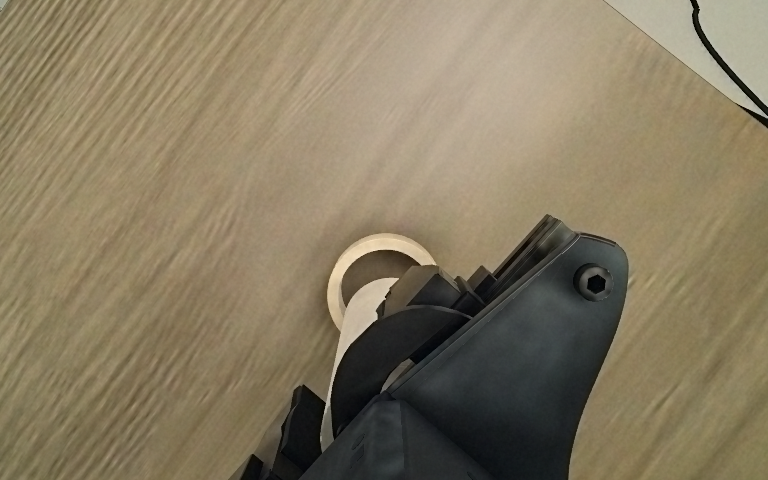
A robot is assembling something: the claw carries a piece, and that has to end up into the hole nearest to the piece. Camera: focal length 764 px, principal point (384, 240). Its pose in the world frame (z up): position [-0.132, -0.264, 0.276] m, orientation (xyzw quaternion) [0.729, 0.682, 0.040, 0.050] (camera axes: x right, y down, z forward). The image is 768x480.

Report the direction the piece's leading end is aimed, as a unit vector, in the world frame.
[-0.01, -0.01, -1.00]

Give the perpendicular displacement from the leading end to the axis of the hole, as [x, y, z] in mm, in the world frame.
[-2.1, -1.9, 0.0]

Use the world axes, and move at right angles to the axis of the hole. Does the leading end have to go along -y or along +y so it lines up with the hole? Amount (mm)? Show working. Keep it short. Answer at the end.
Move right ≈ -2.0 mm, along [0.07, 1.00, 0.00]
Move toward the bottom of the picture ≈ -2.0 mm, along [1.00, -0.07, 0.00]
y: -2.0 × 1.0 + -2.0 × -0.07 = -1.9 mm
=> -y, 1.9 mm

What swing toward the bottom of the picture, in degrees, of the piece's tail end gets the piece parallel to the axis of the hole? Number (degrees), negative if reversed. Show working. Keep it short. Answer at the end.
Leading end at (391, 324)
50 mm back along its center line: (393, 374)
If it were straight, that would be at (390, 373)
The difference has a component of 1.0 px toward the bottom of the picture
At about 4.03 px/mm, that's 1.0 / 4.03 = 0.2 mm
Its tail end leans asin(0.2 / 50) = 0° that way
=> 0

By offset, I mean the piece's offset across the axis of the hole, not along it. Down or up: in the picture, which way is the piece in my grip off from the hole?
down

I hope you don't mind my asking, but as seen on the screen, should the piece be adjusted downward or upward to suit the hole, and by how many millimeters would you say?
Upward, 2.0 mm

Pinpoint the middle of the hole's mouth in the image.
(385, 296)

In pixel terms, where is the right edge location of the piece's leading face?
(438, 324)

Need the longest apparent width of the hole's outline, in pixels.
94 px

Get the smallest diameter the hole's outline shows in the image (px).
92 px

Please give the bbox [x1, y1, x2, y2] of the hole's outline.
[339, 250, 432, 341]

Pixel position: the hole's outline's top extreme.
(385, 249)

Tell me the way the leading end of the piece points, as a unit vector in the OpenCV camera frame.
[0.00, -0.13, 0.99]

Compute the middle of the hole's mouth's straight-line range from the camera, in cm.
26.7 cm

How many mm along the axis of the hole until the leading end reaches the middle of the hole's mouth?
Hard to tell when looking along the axis: roughly 25 to 53 mm. A side view would help.

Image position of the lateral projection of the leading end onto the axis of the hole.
(384, 318)

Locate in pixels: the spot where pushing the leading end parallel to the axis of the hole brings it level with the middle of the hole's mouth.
(391, 301)

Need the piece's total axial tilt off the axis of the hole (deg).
1°
